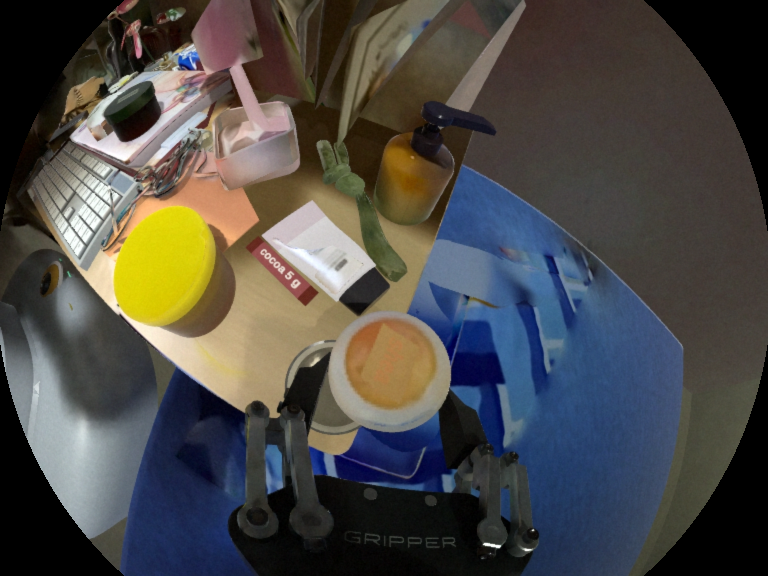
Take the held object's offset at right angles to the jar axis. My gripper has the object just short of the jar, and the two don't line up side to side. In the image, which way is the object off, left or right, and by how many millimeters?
Right, 31.5 mm

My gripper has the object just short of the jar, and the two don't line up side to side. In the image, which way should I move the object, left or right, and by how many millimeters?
Left, 31.5 mm

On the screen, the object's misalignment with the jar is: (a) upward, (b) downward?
(a) upward

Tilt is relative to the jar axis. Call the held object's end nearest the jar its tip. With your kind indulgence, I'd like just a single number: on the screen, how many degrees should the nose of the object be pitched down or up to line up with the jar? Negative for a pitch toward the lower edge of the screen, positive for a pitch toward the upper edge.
+7.4°

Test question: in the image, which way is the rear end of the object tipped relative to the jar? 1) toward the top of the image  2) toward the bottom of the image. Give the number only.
1

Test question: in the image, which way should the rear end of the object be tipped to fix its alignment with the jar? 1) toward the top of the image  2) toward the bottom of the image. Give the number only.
2
